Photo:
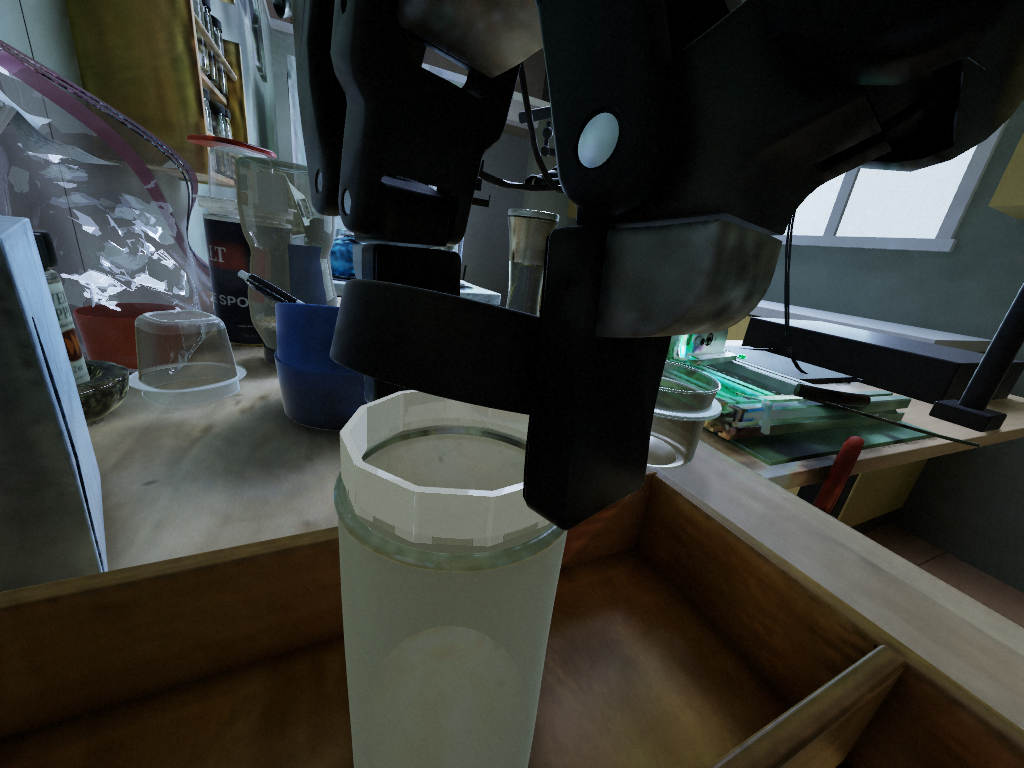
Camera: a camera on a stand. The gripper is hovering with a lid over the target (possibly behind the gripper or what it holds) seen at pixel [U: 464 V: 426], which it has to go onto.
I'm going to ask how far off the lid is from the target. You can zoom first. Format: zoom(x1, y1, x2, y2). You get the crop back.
zoom(210, 140, 680, 610)
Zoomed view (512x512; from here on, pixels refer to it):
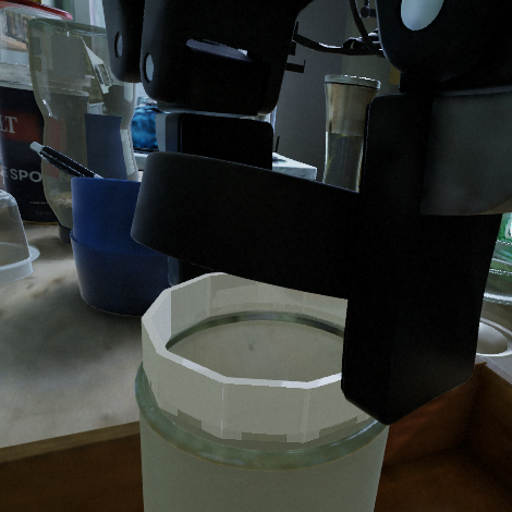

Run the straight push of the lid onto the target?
No. Swing the lid's top 8 deg left and 13 deg to the near side, pivoting on its bottom. Move the lid 1 mm left. Then push it straight on.
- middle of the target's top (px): (277, 312)
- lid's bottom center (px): (286, 266)
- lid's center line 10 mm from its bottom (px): (299, 210)
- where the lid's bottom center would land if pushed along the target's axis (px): (282, 312)
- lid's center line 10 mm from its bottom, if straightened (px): (291, 210)
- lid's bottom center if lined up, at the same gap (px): (281, 266)
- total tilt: 15 deg
